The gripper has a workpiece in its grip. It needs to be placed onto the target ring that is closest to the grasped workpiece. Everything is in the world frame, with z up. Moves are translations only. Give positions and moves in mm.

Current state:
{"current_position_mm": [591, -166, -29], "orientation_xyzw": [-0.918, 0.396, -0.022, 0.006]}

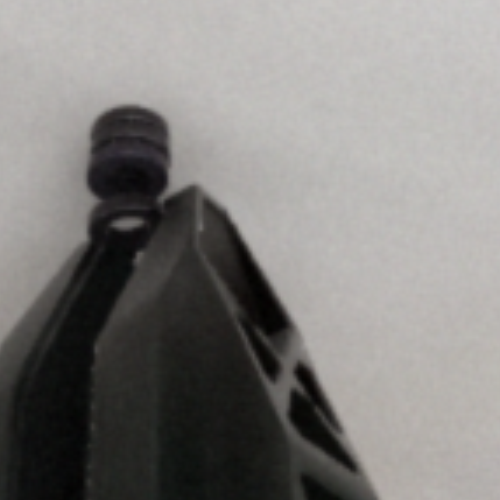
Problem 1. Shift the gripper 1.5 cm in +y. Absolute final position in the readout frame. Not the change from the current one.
[591, -151, -29]
